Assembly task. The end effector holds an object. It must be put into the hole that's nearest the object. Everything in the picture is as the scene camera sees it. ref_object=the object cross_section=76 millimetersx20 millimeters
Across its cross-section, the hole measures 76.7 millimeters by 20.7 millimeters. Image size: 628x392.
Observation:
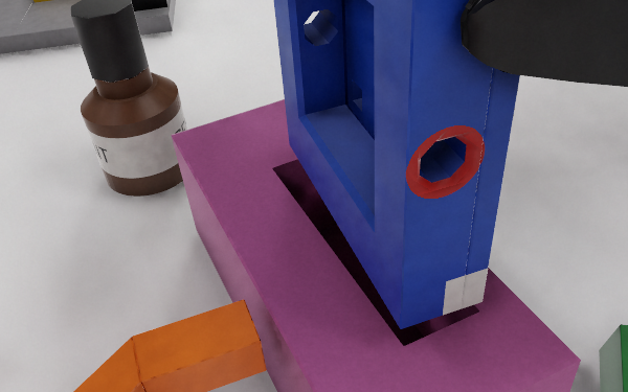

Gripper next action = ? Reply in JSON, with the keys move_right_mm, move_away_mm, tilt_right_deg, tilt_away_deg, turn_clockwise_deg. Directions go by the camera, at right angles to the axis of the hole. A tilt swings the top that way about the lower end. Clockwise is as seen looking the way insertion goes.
{"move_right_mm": -2.7, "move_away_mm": 1.6, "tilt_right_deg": -1, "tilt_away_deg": 0, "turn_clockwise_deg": -6}

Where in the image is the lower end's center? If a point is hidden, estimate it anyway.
[370, 210]

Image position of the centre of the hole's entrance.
[360, 229]

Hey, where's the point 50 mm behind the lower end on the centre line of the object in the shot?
[369, 31]

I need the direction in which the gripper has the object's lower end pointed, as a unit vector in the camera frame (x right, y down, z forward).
[0.08, 0.76, 0.64]

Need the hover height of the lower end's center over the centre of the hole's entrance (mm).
8.0 mm

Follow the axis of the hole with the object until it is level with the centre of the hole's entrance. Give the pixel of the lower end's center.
[371, 233]

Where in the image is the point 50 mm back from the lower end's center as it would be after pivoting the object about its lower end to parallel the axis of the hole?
[367, 32]
